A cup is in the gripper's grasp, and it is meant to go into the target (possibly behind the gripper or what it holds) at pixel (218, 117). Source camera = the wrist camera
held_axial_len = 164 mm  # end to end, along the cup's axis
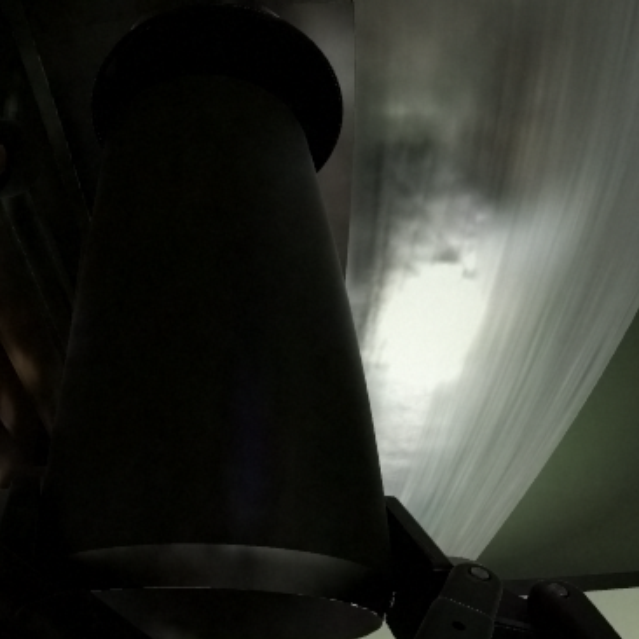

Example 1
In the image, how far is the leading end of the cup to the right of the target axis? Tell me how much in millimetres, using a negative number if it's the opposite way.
-5.7

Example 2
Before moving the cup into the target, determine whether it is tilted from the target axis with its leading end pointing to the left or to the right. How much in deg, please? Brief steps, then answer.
Leading end at (206, 157)
50 mm back along its center line: (212, 259)
If it were straight, that would be at (214, 247)
The difference has a component of 3.5 px to the left
At about 3.34 px/mm, that's 3.5 / 3.34 = 1.0 mm
Its rear end leans asin(1.0 / 50) = 1° that way, so its leading end points to the right
So: 1° right

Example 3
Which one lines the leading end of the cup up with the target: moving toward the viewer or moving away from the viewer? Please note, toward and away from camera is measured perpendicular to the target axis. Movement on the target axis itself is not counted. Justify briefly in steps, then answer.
Leading end at (206, 157), target at (218, 117)
Gap along the axis ≈ 4.0 mm
Pushed straight in, it lands at (205, 151)
Its miss has a component of 32.3 px away from the viewer
Scale that way ≈ 2.38 px/mm
Offset = 32.3 / 2.38 = 13.6 mm
So: Toward

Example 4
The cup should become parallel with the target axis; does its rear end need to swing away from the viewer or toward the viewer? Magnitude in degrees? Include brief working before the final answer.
Leading end at (206, 157)
50 mm back along its center line: (212, 259)
If it were straight, that would be at (214, 247)
The difference has a component of 11.4 px away from the viewer
At about 2.47 px/mm, that's 11.4 / 2.47 = 4.6 mm
Its rear end leans asin(4.6 / 50) = 5° that way, so its leading end points toward the viewer
So: 5° toward

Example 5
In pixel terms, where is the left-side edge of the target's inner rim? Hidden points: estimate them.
(99, 130)

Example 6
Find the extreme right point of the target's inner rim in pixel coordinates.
(337, 113)

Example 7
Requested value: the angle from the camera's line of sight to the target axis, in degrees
30

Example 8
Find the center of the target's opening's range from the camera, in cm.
23.5 cm
